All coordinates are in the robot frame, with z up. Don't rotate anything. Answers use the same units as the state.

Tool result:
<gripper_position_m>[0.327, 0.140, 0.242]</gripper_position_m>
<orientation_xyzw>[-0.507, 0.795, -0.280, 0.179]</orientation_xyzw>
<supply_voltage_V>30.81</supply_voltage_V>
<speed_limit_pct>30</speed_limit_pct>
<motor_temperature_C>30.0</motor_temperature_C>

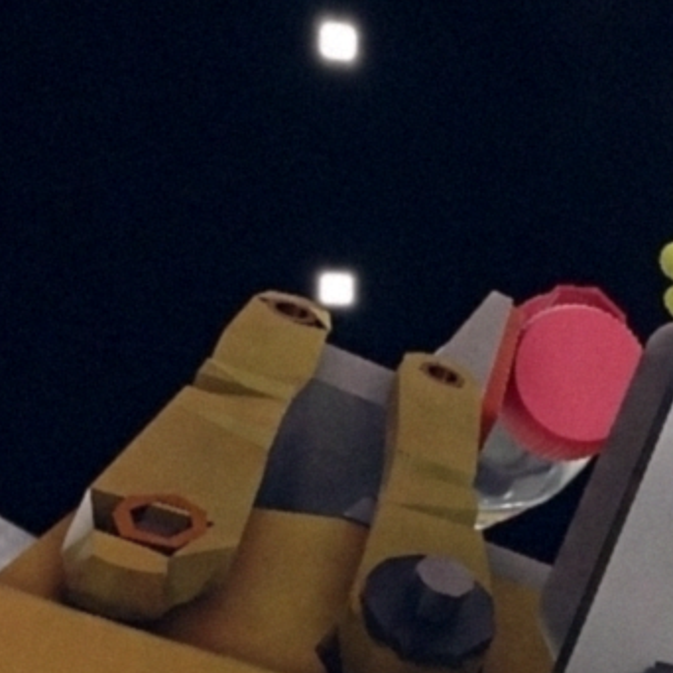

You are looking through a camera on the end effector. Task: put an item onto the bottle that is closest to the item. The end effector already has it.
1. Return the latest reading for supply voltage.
30.81 V
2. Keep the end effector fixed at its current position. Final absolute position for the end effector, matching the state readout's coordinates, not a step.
[0.327, 0.140, 0.242]
